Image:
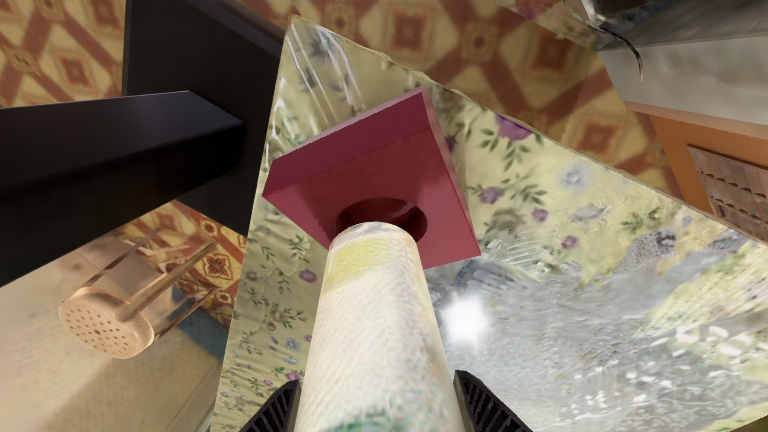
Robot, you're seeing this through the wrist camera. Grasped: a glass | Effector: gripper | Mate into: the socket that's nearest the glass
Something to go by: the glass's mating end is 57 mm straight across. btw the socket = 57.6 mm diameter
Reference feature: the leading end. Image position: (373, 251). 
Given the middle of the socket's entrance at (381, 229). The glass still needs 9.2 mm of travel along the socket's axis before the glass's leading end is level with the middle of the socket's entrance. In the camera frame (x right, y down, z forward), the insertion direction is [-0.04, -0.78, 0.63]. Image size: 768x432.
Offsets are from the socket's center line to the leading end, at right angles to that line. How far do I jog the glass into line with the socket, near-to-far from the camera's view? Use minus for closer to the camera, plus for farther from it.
-11.6 mm
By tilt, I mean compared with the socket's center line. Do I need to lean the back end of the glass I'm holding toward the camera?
No.
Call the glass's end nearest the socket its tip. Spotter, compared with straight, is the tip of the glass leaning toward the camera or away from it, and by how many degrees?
Away from the camera, 10°
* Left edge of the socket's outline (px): (334, 230)
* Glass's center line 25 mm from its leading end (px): (374, 284)
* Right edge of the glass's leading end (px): (415, 249)
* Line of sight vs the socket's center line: 54°
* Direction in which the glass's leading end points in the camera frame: [-0.05, -0.65, 0.76]
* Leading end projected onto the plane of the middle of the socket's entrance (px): (373, 239)
